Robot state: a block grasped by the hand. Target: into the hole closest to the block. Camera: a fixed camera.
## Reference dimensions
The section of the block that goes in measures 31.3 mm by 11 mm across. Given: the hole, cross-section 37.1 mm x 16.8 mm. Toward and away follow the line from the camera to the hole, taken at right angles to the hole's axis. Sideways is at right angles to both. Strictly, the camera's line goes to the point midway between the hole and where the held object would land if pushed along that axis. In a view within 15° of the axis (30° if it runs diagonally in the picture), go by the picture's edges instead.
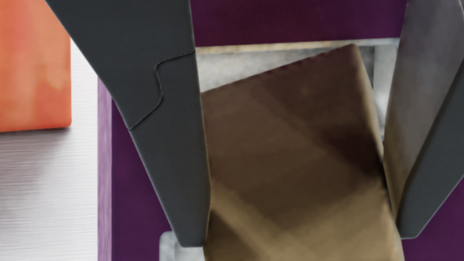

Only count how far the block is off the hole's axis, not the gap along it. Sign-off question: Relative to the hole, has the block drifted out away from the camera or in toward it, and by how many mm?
In toward the camera, 3.5 mm

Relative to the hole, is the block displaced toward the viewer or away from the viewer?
Toward the viewer

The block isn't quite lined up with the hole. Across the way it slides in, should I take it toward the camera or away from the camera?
away

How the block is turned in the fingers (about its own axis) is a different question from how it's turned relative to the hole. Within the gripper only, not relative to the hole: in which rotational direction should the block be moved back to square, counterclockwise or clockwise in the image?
Clockwise

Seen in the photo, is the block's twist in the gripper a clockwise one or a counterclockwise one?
It's a counterclockwise twist.

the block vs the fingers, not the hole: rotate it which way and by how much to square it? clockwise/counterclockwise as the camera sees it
clockwise, 19°

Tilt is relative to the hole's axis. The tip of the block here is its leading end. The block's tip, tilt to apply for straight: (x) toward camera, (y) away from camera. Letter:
y

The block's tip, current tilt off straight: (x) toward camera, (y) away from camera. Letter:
x

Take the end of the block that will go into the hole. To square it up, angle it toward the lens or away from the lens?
Away from the lens

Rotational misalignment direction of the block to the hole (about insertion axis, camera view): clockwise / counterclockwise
counterclockwise

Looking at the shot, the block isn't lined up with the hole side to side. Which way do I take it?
Right

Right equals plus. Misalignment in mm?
-1.6 mm

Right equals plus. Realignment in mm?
1.6 mm

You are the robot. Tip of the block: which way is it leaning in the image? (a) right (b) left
a

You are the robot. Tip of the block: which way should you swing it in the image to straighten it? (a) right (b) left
b

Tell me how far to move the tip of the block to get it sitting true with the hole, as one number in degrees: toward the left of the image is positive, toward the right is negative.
6°
